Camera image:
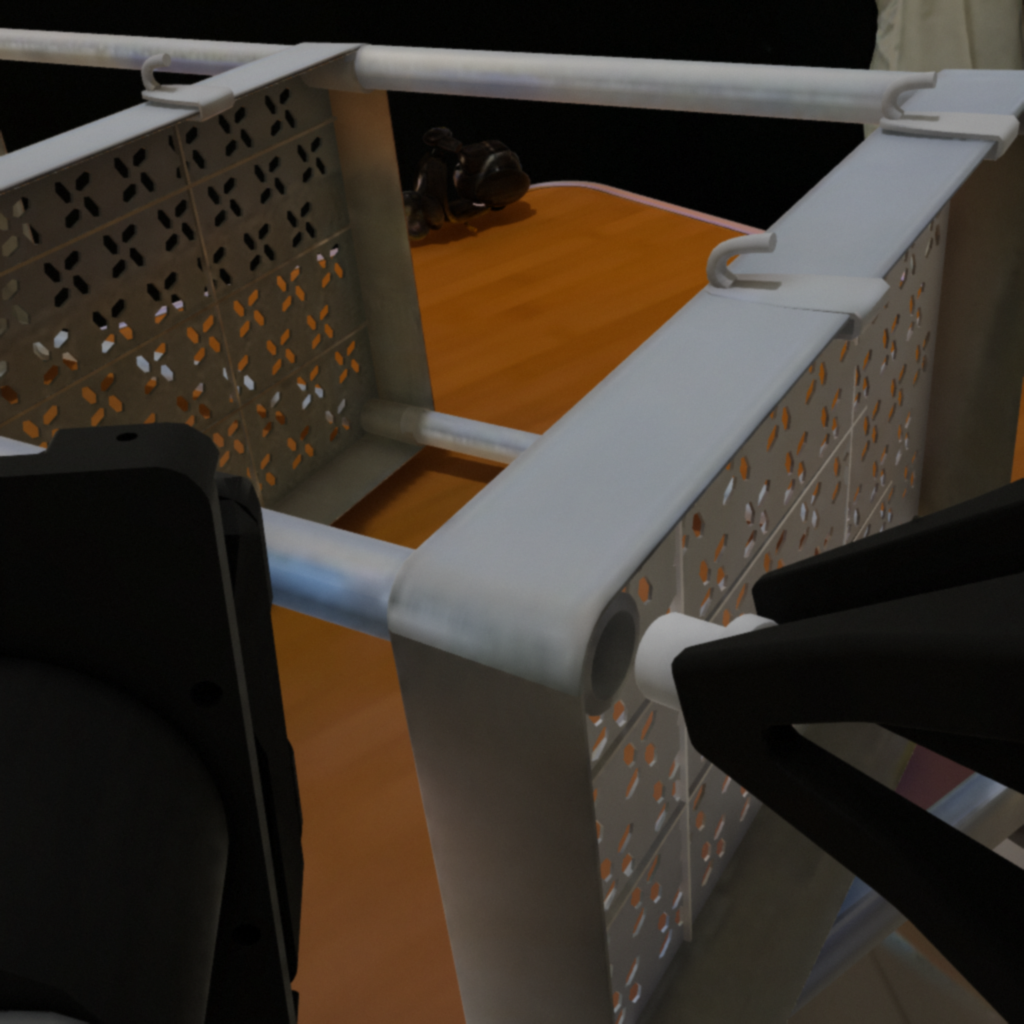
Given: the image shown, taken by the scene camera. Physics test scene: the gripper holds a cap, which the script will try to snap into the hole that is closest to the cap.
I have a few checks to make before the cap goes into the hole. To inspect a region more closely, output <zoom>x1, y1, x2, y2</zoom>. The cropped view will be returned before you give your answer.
<zoom>510, 550, 710, 750</zoom>
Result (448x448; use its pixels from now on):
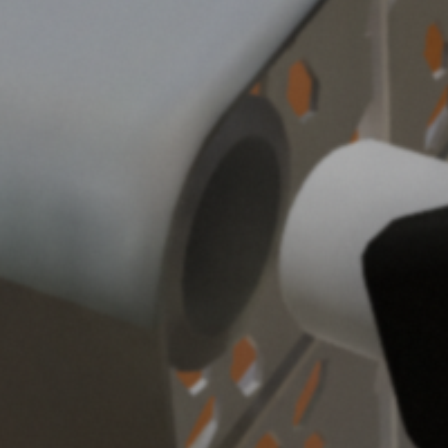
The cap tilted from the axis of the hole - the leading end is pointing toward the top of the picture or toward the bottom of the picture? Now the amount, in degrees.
up, 2 degrees
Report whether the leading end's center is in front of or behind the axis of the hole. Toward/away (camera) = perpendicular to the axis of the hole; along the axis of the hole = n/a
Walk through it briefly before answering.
Leading end at (334, 234), hole at (231, 236)
Gap along the axis ≈ 7.6 mm
Pushed straight in, it lands at (227, 202)
Its miss has a component of 12.7 px toward the viewer
Scale that way ≈ 5.9 px/mm
Offset = 12.7 / 5.9 = 2.2 mm
=> in front
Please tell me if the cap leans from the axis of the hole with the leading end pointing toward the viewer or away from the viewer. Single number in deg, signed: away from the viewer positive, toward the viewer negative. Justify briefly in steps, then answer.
If it were straight, the cap would be seen about 70° from end-on
It's seen about 59° from end-on
Its tail end leans 70 - 59 = 11° toward the viewer, so its leading end points away from the viewer
=> 11
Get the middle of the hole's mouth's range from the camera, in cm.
18.8 cm
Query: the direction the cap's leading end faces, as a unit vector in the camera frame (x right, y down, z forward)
[-0.75, -0.21, 0.63]
